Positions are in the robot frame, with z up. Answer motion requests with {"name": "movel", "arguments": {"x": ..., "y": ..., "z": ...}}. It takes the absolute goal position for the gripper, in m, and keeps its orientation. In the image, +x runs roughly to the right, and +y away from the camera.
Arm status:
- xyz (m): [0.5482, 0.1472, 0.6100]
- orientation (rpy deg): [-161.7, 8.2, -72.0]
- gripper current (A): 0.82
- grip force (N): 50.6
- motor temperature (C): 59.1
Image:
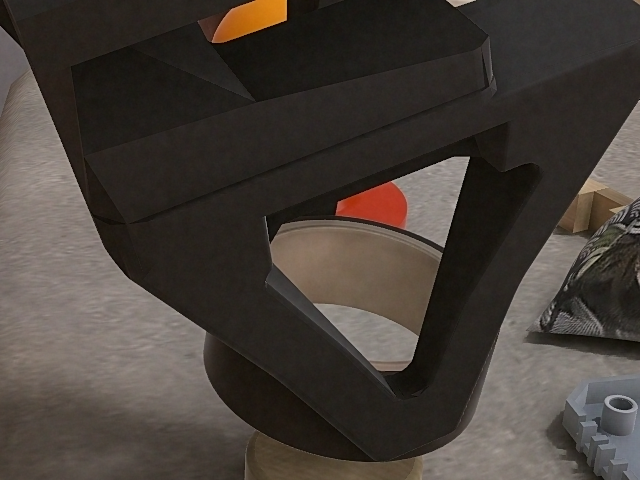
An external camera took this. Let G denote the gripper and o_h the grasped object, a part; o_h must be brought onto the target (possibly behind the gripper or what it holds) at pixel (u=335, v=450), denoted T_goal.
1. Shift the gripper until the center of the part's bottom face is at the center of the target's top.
{"name": "movel", "arguments": {"x": 0.5481, "y": 0.1469, "z": 0.5930}}
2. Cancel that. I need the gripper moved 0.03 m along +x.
{"name": "movel", "arguments": {"x": 0.5782, "y": 0.1472, "z": 0.6100}}
